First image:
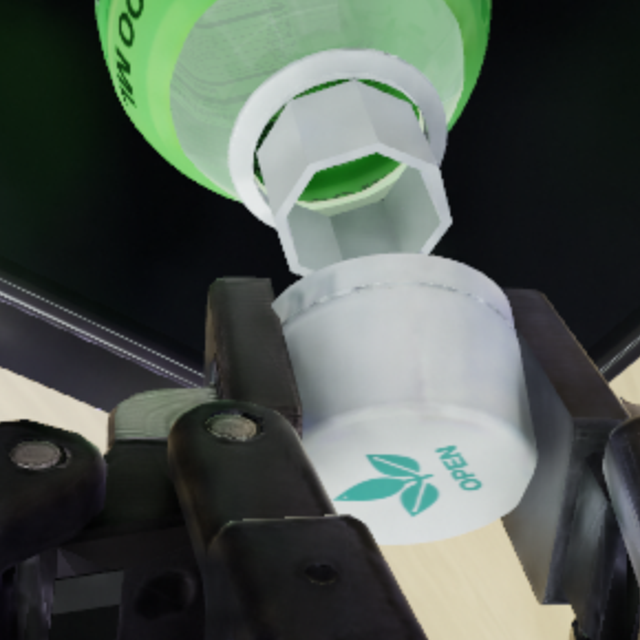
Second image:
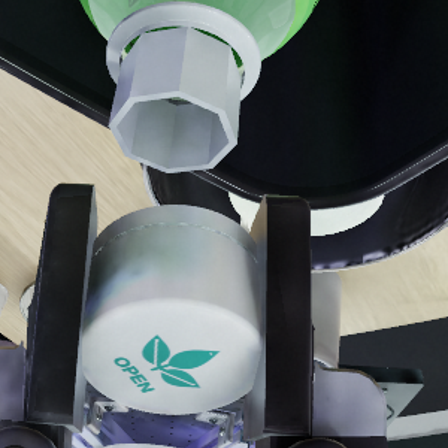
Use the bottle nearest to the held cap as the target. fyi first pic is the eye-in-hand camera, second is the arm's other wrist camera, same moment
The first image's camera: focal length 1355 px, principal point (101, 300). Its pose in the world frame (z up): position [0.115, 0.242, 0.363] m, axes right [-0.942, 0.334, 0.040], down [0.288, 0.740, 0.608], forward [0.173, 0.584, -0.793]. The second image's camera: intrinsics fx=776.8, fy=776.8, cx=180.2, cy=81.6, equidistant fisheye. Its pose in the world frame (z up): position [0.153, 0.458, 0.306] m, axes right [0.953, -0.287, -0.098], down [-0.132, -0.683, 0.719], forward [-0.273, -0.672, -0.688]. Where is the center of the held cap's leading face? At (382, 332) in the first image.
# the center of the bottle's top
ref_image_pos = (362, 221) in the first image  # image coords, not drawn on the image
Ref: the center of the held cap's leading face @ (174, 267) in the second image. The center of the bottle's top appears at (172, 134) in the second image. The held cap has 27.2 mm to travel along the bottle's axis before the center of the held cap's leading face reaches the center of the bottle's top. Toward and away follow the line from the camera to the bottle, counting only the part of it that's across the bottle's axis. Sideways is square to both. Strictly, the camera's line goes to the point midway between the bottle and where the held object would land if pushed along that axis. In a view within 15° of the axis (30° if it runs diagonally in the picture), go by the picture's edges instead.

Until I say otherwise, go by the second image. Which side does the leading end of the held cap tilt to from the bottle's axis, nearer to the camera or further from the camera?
Further
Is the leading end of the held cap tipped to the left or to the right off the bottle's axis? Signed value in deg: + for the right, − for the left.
-4
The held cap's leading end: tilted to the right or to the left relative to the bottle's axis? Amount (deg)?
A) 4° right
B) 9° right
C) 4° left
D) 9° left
C
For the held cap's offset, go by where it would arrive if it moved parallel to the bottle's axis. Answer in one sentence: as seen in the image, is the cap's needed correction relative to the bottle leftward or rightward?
Its needed correction is leftward.
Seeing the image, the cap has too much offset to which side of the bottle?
The right
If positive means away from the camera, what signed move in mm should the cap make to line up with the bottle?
-2.5 mm
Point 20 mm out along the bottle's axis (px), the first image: (394, 311)
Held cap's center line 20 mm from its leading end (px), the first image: (400, 477)
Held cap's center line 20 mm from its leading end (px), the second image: (172, 361)
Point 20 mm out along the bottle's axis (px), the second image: (160, 222)
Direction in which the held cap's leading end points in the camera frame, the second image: [0.01, -0.54, 0.84]
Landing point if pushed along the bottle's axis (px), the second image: (189, 145)
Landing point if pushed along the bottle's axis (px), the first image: (341, 205)
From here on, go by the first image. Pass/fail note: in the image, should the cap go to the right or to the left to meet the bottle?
To the right
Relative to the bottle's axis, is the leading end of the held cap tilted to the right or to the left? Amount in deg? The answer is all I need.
Right, 9°
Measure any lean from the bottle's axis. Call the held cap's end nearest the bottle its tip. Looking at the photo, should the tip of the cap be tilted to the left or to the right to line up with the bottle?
To the left.
